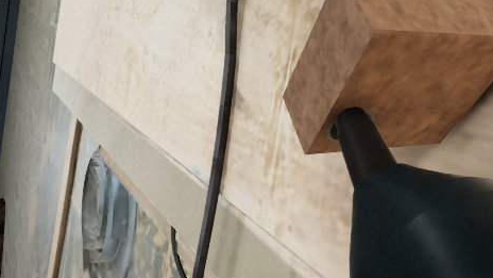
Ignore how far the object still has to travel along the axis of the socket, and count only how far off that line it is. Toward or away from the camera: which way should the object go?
Away from the camera
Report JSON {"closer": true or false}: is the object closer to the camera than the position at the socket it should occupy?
{"closer": true}
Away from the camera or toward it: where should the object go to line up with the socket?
Away from it
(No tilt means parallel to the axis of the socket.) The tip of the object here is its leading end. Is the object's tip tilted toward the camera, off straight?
No.
